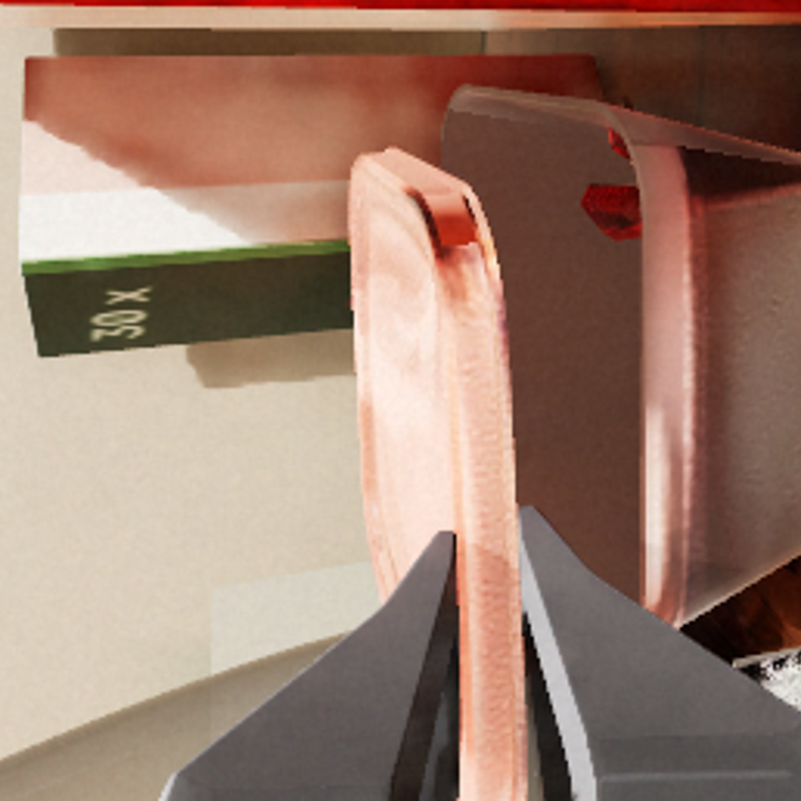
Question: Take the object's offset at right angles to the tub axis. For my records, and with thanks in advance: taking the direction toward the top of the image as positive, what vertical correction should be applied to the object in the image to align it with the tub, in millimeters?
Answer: +16.6 mm
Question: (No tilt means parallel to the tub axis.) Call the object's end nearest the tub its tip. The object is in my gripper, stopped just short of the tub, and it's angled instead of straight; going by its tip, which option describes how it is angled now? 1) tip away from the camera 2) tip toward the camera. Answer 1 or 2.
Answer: 2
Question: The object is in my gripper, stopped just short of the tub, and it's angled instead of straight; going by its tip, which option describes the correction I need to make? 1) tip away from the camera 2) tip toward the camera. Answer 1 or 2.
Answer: 1
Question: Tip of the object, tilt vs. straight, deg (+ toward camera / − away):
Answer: 7°
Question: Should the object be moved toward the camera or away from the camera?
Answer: toward the camera
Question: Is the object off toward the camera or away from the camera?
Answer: away from the camera
